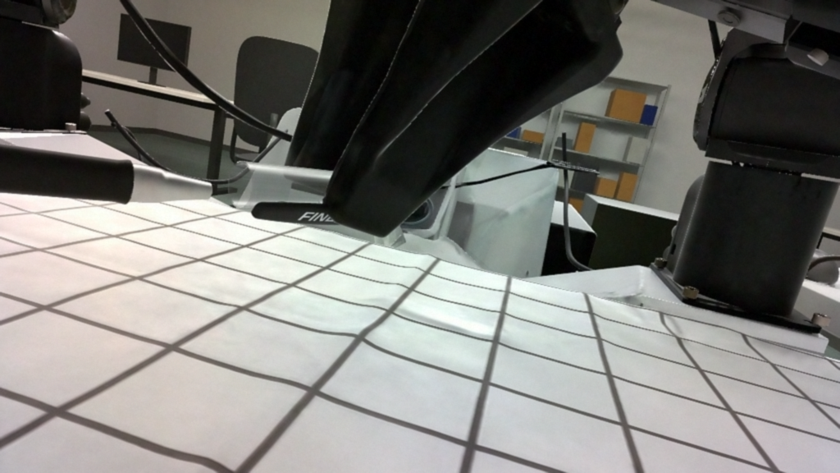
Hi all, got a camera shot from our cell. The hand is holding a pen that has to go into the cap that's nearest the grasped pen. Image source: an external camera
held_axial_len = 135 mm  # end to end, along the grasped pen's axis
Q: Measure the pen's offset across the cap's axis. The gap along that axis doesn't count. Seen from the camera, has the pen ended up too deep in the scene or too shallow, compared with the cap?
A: Too deep
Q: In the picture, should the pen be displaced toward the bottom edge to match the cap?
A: No
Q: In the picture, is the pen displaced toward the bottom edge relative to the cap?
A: Yes
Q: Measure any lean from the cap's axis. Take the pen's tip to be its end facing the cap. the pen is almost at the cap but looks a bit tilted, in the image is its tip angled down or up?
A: its tip is angled down.
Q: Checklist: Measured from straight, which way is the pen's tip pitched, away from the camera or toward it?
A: The tip is pitched 10° toward the camera.
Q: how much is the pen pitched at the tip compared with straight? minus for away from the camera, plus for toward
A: +10°
